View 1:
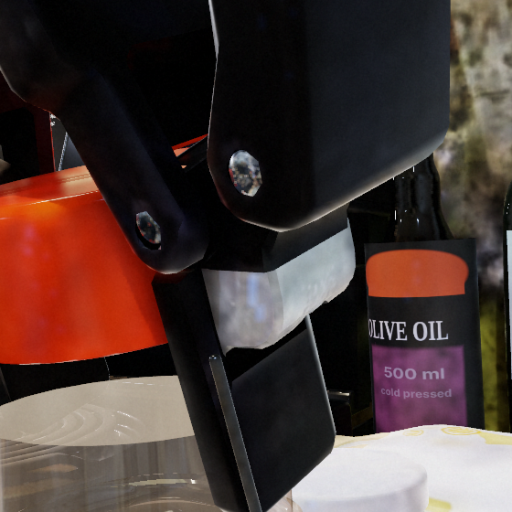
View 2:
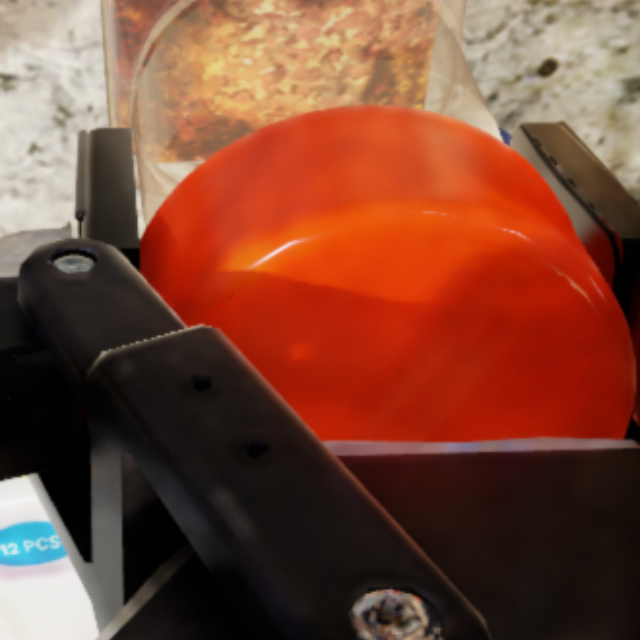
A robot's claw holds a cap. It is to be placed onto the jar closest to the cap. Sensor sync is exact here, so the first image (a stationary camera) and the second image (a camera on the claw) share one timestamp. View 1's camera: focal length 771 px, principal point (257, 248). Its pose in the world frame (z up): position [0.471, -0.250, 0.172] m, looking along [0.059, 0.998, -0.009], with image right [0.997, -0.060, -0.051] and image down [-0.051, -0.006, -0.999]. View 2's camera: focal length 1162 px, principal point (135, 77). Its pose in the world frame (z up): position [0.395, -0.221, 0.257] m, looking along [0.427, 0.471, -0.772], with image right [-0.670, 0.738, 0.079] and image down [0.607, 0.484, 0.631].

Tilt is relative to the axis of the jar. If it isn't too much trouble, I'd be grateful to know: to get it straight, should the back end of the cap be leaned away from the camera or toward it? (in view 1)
Away
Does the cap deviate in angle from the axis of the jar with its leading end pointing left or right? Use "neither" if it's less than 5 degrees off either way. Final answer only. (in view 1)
Right
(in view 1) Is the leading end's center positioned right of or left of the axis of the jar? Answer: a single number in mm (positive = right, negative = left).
0.4
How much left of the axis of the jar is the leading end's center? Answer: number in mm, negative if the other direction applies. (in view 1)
-0.4
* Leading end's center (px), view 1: (134, 299)
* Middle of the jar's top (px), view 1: (137, 402)
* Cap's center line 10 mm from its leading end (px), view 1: (122, 243)
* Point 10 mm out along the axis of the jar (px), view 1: (134, 344)
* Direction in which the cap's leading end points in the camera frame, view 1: [0.18, 0.96, 0.22]
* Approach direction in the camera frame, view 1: [0.05, 1.00, 0.01]
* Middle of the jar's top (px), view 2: (325, 203)
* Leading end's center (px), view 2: (349, 303)
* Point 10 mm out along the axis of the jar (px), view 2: (341, 257)
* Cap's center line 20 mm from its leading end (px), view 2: (383, 411)
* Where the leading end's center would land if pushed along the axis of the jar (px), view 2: (321, 204)
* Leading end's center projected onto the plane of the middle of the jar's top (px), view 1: (140, 402)
